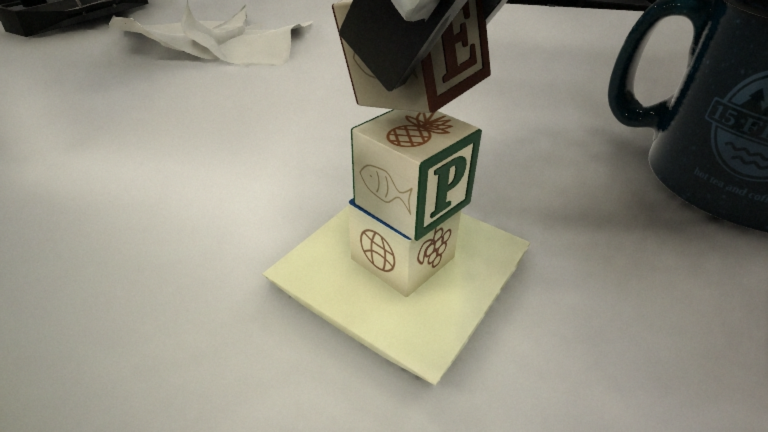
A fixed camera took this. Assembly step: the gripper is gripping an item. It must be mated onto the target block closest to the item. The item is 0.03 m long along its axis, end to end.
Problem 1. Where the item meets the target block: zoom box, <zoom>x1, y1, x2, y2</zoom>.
<zoom>290, 0, 520, 230</zoom>
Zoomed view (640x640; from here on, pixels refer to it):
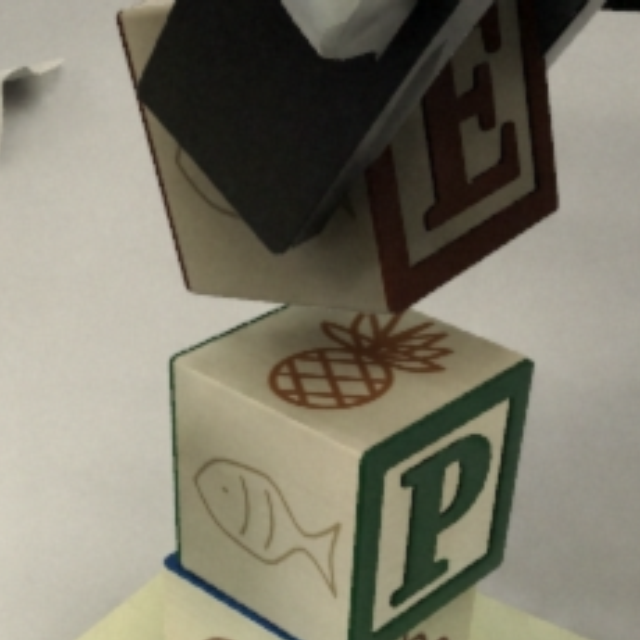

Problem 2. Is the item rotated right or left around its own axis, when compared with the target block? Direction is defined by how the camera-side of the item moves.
Right

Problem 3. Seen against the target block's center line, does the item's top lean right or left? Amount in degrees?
13° left

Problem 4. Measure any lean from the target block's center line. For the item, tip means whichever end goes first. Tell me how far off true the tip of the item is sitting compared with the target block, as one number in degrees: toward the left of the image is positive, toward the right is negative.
-13°

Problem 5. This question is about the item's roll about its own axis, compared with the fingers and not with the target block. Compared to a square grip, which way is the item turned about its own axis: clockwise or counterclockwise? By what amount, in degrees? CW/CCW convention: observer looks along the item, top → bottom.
2° clockwise

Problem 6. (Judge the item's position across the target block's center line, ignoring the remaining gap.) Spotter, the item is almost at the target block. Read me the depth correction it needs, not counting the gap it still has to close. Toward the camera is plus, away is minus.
+3.4 mm

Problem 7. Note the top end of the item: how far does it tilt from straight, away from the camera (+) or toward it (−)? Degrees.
5°

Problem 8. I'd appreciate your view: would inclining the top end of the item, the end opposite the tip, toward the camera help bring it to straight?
Yes
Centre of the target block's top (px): [352, 356]
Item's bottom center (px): [371, 253]
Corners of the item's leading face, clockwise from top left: [186, 295], [352, 202], [560, 209], [395, 319]
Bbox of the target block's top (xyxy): [165, 276, 538, 457]
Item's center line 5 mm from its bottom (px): [363, 208]
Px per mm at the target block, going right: 8.9
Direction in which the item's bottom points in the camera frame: [0.22, 0.82, 0.53]
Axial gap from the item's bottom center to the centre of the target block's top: 10.9 mm
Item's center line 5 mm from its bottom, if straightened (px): [374, 208]
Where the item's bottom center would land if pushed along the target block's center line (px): [365, 343]
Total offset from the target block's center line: 3.7 mm
